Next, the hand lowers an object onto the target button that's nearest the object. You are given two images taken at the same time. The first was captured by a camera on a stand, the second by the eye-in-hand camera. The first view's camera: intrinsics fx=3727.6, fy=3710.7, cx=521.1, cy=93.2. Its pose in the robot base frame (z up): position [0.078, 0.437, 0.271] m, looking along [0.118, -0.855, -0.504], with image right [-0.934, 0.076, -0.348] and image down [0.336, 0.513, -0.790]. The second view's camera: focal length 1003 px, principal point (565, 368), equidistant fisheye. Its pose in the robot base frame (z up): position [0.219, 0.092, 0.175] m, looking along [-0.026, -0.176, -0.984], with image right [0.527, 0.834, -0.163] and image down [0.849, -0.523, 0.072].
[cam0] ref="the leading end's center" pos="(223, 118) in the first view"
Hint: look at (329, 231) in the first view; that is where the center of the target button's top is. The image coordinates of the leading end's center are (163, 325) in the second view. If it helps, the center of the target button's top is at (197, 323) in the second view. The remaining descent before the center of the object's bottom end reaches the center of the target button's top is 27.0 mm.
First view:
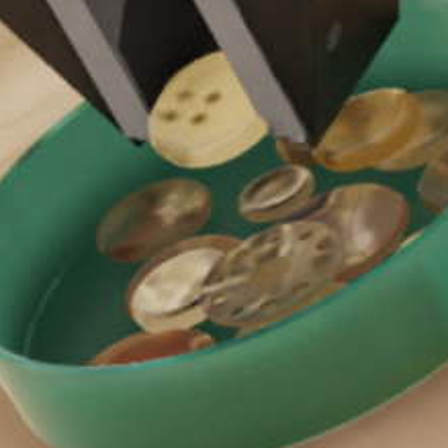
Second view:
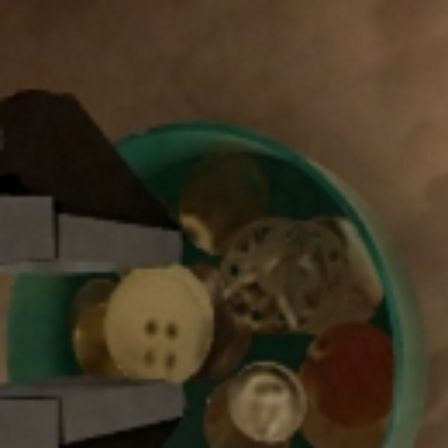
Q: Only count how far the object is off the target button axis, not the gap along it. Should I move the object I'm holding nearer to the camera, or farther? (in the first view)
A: I should move it farther.
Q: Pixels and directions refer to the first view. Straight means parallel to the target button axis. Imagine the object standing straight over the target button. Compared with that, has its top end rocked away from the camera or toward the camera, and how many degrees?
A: Toward the camera, 9 degrees.
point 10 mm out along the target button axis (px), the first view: (301, 175)
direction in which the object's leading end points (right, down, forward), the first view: [0.42, 0.64, 0.64]
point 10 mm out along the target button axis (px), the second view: (170, 324)
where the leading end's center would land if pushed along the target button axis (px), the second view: (238, 320)
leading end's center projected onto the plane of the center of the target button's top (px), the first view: (300, 273)
